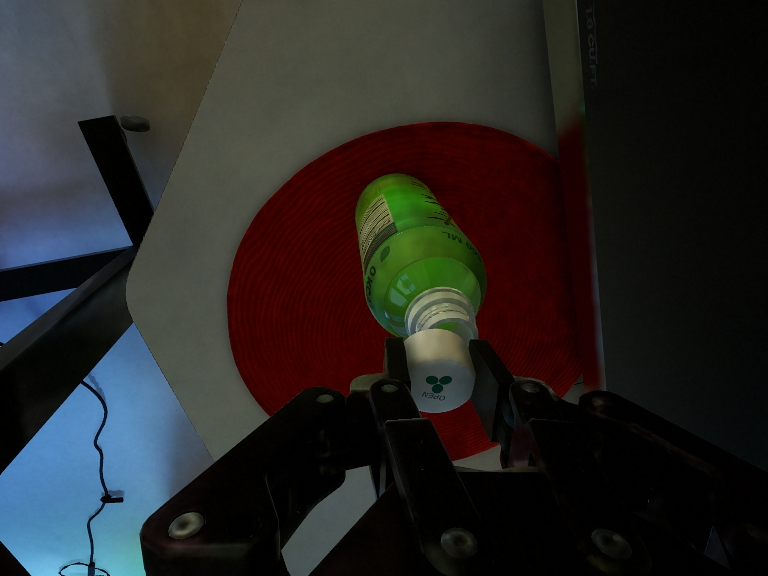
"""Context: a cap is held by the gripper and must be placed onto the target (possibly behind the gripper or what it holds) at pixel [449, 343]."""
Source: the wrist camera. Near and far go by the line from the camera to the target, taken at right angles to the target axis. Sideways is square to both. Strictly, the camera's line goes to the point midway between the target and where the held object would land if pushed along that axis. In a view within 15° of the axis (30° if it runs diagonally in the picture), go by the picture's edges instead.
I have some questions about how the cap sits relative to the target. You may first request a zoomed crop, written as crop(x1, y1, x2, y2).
crop(330, 260, 520, 450)
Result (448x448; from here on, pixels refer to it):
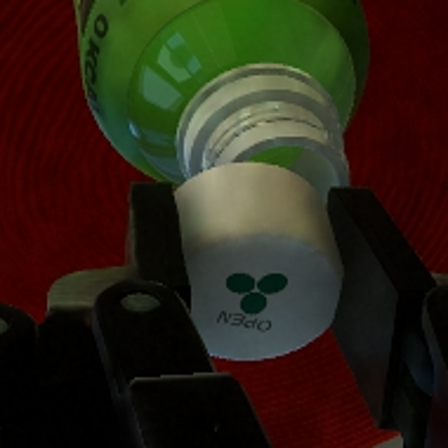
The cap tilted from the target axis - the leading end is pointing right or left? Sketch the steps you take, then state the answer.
Leading end at [241, 227]
10 mm back along its center line: [248, 267]
If it were straight, that would be at [252, 262]
The difference has a component of 5.9 px left
At about 6.06 px/mm, that's 5.9 / 6.06 = 1.0 mm
Its rear end leans asin(1.0 / 10) = 6° that way, so its leading end points right
Answer: right
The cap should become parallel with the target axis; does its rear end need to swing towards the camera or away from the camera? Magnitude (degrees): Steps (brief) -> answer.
Leading end at [241, 227]
10 mm back along its center line: [248, 267]
If it were straight, that would be at [252, 262]
The difference has a component of 4.0 px away from the camera
At about 4.85 px/mm, that's 4.0 / 4.85 = 0.8 mm
Its rear end leans asin(0.8 / 10) = 5° that way, so its leading end points towards the camera
Answer: 5° towards
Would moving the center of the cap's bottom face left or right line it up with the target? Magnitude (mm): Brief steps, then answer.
Leading end at [241, 227], target at [282, 196]
Gap along the axis ≈ 5.5 mm
Pushed straight on, it lands at [235, 209]
Its miss has a component of 48.9 px left
Scale that way ≈ 5.62 px/mm
Offset = 48.9 / 5.62 = 8.7 mm
Answer: 8.7 mm right
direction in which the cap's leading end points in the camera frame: [-0.03, -0.53, 0.85]
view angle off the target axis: 36°
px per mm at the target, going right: 5.6
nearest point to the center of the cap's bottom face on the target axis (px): [289, 213]
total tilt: 7°
